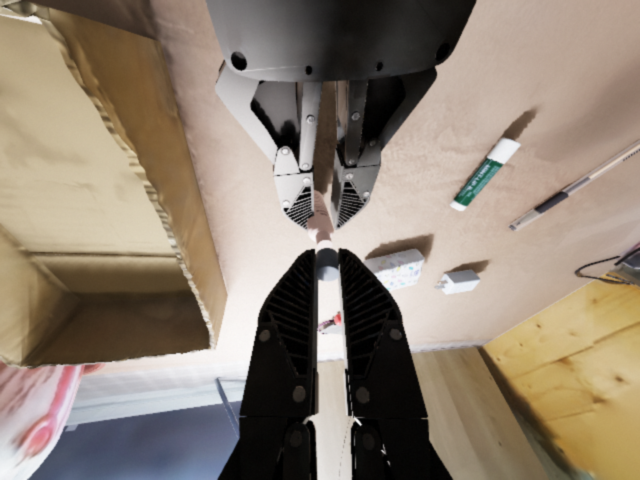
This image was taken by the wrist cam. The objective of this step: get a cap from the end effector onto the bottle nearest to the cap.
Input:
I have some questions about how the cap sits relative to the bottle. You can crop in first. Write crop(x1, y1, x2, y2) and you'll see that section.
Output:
crop(270, 200, 370, 300)
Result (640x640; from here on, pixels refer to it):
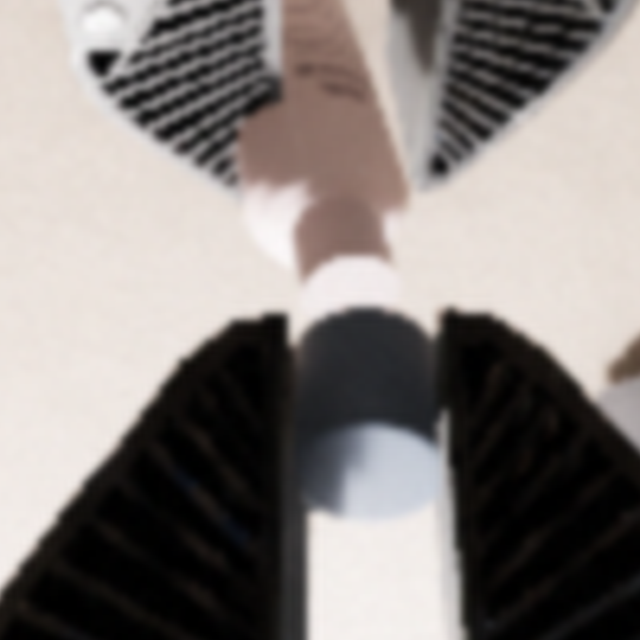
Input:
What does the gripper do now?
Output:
Tilt the cap's rear end 9 deg right and 2 deg to the far side, pivoting on its leading end. Shift the cap 0.0081 m to the far side. Then guide it straight on.
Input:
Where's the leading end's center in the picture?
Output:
[365, 358]
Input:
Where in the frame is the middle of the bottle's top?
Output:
[351, 294]
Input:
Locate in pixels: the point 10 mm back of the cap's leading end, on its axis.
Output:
[367, 433]
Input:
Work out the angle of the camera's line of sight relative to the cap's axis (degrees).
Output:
45
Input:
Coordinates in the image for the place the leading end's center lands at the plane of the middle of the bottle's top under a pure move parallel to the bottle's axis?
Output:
[335, 243]
